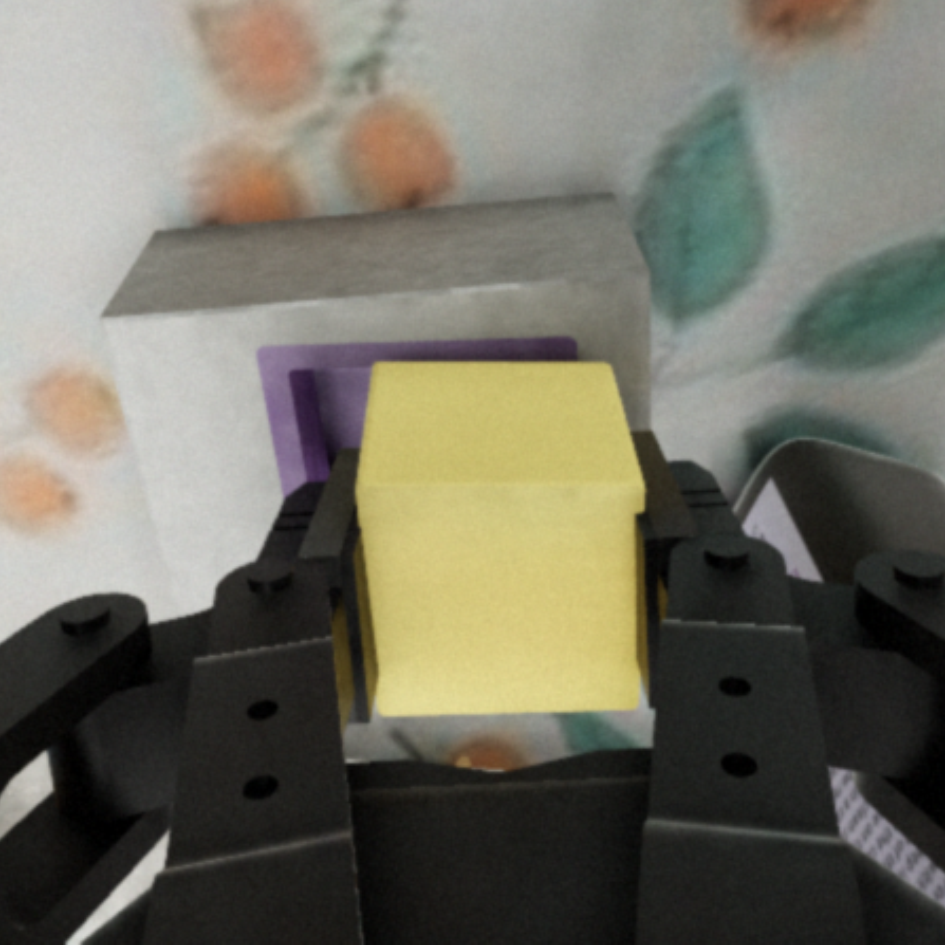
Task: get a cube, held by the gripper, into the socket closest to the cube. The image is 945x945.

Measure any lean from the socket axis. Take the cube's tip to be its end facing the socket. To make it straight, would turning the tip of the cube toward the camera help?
Yes
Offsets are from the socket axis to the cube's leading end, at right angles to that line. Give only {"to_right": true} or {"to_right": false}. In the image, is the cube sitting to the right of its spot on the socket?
{"to_right": true}
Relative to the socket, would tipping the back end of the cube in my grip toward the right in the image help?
Yes
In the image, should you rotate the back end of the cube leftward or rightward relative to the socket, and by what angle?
Rightward, 2°
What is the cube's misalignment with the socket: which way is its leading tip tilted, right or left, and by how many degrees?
Right, 2 degrees
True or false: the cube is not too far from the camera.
True
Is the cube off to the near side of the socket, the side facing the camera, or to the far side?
near
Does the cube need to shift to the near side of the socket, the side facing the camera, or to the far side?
far
